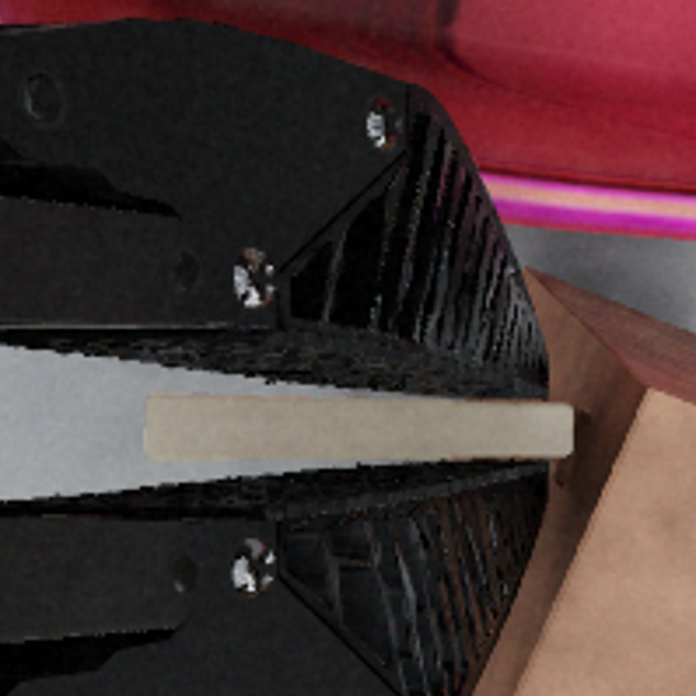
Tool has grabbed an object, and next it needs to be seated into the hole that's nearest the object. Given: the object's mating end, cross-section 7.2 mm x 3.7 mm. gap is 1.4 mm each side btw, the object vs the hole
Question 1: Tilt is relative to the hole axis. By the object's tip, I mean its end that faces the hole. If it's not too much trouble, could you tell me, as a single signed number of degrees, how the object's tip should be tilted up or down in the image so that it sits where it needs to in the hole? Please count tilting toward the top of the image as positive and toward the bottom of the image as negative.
-19°

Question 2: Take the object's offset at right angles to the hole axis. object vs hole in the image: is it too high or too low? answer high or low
high
